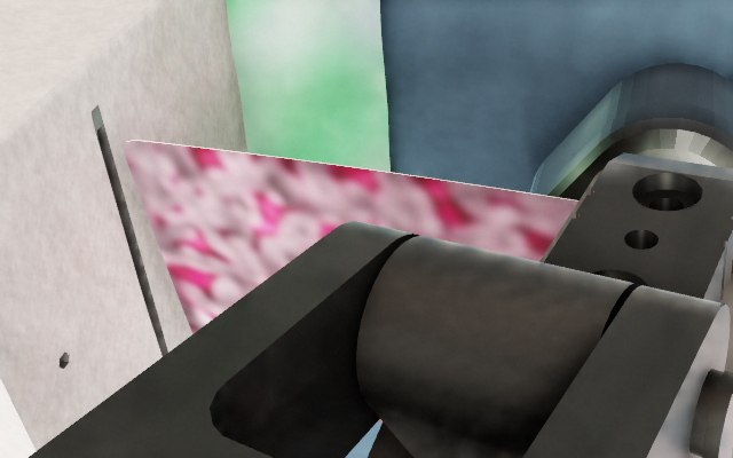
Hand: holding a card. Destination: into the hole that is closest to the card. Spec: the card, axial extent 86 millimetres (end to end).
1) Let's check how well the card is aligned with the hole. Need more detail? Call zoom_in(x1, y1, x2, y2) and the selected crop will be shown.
zoom_in(10, 30, 430, 450)
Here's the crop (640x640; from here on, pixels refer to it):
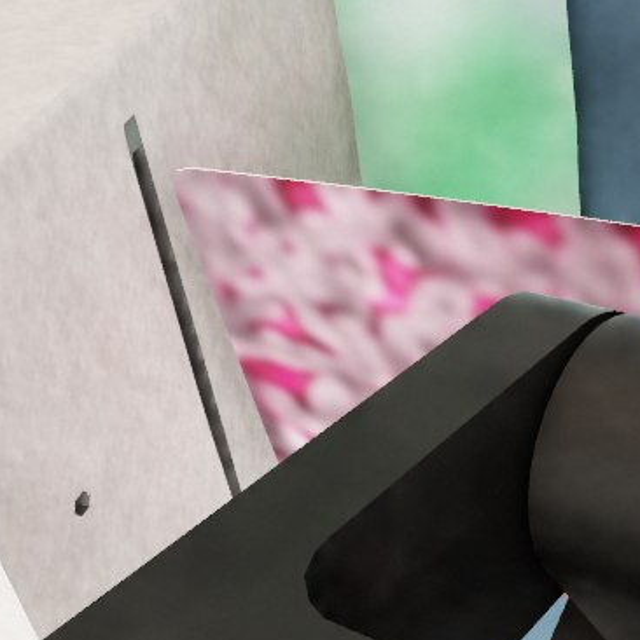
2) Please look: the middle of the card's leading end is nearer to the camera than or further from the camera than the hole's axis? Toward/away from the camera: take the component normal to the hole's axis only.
further
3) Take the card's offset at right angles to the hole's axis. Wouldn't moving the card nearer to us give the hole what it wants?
Yes
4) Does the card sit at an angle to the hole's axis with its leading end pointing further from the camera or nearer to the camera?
further
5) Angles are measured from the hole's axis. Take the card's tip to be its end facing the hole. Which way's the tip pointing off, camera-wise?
Away from the camera.
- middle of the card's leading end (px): (242, 368)
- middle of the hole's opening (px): (195, 357)
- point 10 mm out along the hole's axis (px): (272, 372)
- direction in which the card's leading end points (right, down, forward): [-0.89, -0.16, 0.42]
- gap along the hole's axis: 5.4 mm
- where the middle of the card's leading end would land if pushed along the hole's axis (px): (202, 359)
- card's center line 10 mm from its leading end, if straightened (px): (319, 383)
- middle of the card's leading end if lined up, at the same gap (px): (236, 365)
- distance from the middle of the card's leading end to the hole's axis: 1.7 mm
